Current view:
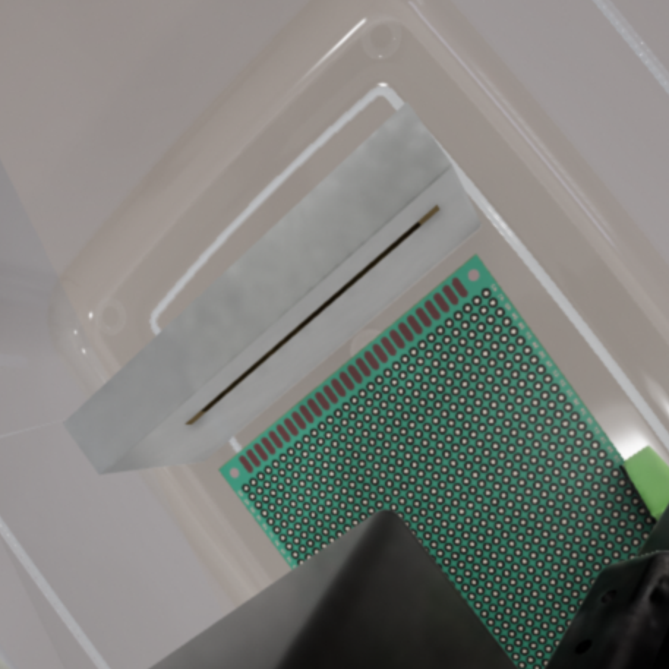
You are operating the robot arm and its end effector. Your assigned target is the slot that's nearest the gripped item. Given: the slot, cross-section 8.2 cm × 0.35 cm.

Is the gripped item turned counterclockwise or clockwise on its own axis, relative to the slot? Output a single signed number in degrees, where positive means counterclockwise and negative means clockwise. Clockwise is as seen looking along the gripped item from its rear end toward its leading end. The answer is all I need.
1

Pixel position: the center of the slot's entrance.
(305, 322)

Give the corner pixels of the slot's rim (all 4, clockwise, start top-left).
(199, 411), (418, 221), (421, 225), (206, 411)

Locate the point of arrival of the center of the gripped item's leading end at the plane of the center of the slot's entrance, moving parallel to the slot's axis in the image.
(277, 283)

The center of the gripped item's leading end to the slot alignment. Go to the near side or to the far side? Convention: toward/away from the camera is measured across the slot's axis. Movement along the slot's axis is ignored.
Far side

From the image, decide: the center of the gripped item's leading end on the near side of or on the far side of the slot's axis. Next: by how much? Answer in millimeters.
31.9 mm to the near side

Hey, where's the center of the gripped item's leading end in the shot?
(339, 368)

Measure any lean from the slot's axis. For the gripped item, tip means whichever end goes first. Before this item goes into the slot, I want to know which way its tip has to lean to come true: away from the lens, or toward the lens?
Away from the lens

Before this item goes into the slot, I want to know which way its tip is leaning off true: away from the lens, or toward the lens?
Toward the lens

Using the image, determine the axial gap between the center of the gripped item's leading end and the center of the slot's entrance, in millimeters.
24.3
